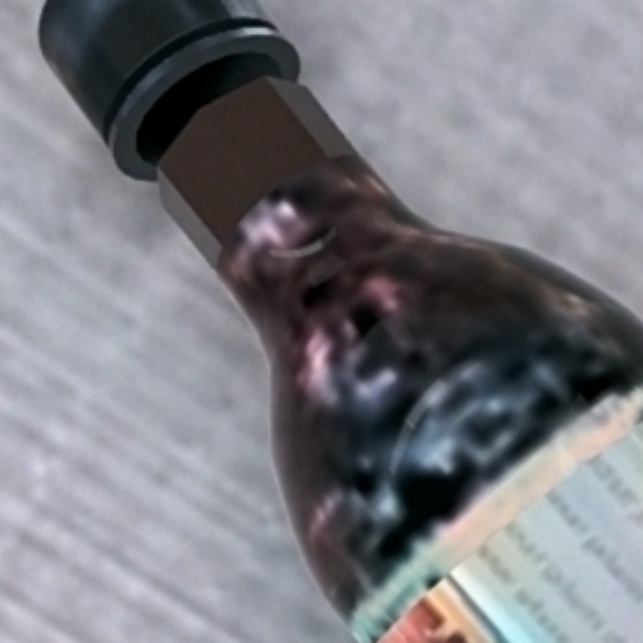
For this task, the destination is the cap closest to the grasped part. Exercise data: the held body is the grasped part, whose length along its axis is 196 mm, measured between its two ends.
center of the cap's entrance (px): (209, 111)
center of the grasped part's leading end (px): (232, 145)
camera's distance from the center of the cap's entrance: 20.7 cm
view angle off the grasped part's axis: 66°
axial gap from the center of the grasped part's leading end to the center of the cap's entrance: 11 mm
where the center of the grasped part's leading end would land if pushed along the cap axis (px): (178, 68)
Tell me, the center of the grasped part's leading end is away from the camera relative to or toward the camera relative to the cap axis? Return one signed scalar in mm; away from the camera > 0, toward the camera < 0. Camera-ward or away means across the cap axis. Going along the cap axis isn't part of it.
-14
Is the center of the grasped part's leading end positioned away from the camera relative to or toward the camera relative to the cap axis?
toward
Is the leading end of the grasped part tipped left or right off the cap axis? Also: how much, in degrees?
left, 4°
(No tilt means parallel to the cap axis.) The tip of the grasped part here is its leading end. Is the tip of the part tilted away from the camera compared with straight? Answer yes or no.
yes
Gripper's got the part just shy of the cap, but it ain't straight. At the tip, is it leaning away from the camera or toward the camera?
Away
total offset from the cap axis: 14 mm
